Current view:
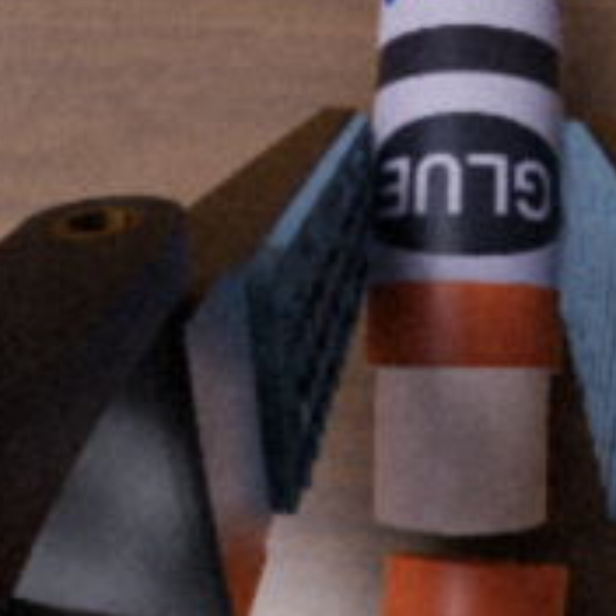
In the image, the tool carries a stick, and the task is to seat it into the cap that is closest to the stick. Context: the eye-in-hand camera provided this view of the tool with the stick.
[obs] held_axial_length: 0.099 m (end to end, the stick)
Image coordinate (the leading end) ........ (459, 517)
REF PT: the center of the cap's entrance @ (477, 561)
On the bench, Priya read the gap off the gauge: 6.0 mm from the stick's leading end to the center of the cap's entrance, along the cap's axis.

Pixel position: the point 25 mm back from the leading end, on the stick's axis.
(463, 332)
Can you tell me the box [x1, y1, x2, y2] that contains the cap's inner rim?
[397, 553, 557, 568]
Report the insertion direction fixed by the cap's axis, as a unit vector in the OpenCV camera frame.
[-0.09, 0.94, -0.32]
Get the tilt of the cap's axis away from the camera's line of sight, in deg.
88
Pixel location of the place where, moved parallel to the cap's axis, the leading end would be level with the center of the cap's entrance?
(455, 561)
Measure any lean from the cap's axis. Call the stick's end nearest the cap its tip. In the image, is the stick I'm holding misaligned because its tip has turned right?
Yes
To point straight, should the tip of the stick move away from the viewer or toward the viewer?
toward
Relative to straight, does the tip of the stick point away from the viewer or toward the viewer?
away
